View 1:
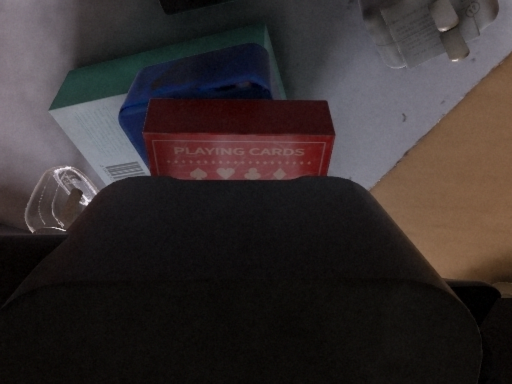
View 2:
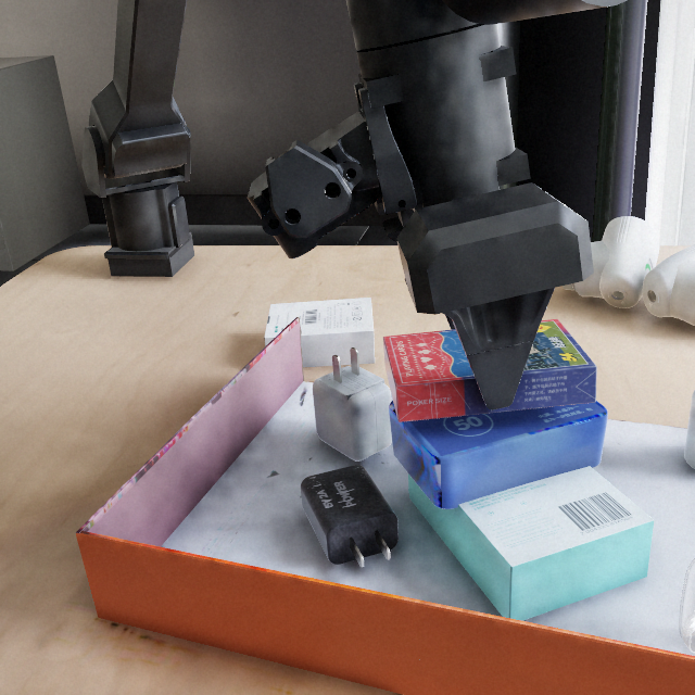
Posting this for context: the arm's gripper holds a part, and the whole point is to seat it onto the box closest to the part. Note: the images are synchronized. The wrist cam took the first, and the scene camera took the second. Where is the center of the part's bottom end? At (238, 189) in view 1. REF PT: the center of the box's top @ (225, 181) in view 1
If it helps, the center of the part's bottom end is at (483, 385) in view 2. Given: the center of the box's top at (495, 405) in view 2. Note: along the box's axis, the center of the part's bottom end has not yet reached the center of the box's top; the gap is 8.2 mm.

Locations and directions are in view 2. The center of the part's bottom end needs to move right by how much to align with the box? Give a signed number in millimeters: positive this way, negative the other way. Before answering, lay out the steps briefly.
Leading end at (483, 385), box at (495, 405)
Gap along the axis ≈ 8.2 mm
Pushed straight on, it lands at (483, 400)
Its miss has a component of 12.3 px left
Scale that way ≈ 2.12 px/mm
Offset = 12.3 / 2.12 = 5.8 mm
Answer: 5.8
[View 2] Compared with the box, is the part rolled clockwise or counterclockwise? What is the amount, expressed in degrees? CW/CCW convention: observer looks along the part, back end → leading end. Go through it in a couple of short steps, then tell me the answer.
Across its leading end, its midline runs from (391, 394) to (575, 375)
Matched to the box, that would run from (398, 406) to (563, 365)
So it's rolled about 17° clockwise
Answer: clockwise, 17°
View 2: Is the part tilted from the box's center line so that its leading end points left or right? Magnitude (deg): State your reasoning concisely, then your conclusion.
Leading end at (483, 385)
10 mm back along its center line: (483, 365)
If it were straight, that would be at (483, 366)
The difference has a component of 0.6 px left
At about 2.15 px/mm, that's 0.6 / 2.15 = 0.3 mm
Its back end leans asin(0.3 / 10) = 2° that way, so its leading end points right
Answer: right, 2°
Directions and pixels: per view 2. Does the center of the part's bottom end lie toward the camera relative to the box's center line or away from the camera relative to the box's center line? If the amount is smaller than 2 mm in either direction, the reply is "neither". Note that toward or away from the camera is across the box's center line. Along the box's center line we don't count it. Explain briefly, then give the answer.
View 2: leading end at (483, 385), box at (495, 405)
View 1: leading end at (238, 189), box at (225, 181)
Let g be the gap along the axis, d the offset away from view 2's camera, and s the offset to the right in view 2
s ≈ -5.8 mm
In view 2 it looks 9.6 mm out along the axis: 0.87 g + 0.5 d = 9.6
In view 1 it looks 5.8 mm across the axis (right is positive): 0.99 d - 0.13 s = 5.8
Solving: g = 8.1 mm, d = 5.1 mm
Answer: away
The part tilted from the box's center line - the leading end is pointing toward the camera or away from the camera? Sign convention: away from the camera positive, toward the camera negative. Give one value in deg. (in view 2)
-3
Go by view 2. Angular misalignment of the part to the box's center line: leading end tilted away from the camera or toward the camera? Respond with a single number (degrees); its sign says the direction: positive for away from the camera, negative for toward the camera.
-3
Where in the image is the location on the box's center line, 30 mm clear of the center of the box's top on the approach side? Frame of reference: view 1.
(219, 239)
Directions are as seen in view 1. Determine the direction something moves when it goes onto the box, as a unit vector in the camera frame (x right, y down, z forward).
[0.03, -0.75, 0.66]
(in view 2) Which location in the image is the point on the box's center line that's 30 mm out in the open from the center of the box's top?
(496, 348)
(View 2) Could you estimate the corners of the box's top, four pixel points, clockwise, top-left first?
(383, 399), (543, 360), (615, 411), (437, 460)
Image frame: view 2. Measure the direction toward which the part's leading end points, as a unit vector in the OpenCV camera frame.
[0.08, 0.92, 0.38]
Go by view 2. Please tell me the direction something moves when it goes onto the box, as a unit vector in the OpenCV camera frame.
[0.06, 0.90, 0.43]
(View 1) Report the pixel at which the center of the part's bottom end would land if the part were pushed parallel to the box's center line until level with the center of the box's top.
(239, 174)
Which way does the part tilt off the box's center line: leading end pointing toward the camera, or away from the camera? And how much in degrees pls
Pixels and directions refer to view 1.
away, 1°
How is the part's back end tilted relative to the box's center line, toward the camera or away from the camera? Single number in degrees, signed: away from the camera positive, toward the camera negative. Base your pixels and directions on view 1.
-1
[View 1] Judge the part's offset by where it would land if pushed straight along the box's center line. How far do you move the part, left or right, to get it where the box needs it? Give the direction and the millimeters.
5.9 mm left
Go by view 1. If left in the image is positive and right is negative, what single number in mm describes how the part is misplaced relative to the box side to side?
-5.9 mm
